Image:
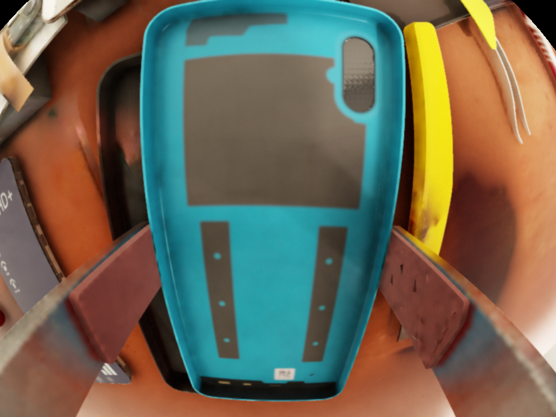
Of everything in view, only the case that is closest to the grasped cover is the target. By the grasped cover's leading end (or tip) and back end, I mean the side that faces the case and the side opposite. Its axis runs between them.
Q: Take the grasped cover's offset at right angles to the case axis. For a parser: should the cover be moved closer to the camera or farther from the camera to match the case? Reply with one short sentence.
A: It should be moved farther from the camera.
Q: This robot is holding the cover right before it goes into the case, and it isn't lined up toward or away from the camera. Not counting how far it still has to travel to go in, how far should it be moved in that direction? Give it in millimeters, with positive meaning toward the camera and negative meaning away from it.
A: -17.0 mm
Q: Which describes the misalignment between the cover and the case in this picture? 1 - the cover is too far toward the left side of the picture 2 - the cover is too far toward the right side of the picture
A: 2
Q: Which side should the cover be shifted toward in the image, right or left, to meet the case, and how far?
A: Left, 18.7 mm
